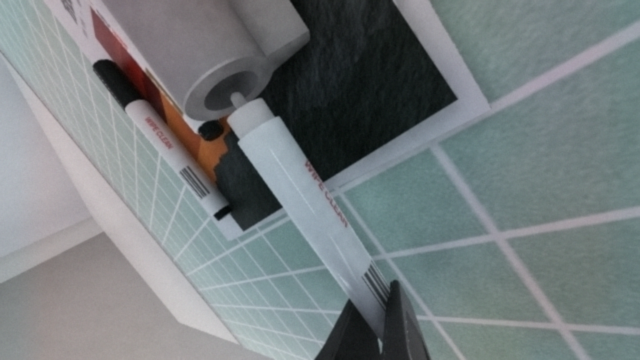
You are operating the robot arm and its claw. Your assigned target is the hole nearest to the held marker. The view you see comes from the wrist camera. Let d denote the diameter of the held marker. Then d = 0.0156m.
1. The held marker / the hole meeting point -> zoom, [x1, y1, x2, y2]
[180, 50, 390, 260]
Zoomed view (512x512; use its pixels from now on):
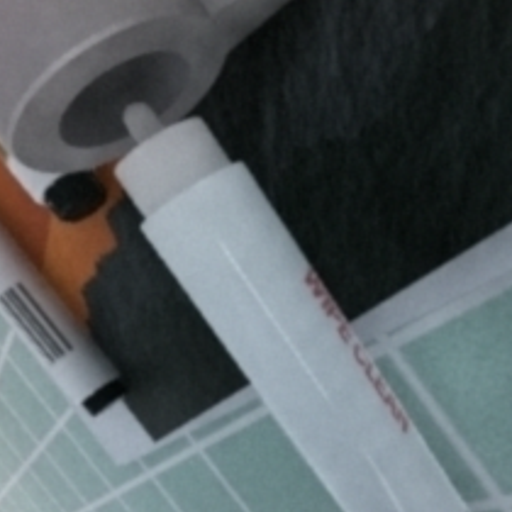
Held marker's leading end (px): (130, 105)
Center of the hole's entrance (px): (128, 102)
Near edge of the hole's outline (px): (105, 71)
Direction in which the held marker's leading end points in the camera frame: [-0.54, -0.82, -0.20]
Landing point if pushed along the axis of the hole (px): (121, 92)
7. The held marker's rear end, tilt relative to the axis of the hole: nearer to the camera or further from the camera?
Further
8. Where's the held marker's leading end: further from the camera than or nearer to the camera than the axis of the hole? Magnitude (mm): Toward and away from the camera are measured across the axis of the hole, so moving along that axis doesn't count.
3.4 mm nearer
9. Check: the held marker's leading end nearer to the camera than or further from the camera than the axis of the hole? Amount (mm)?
3.4 mm nearer
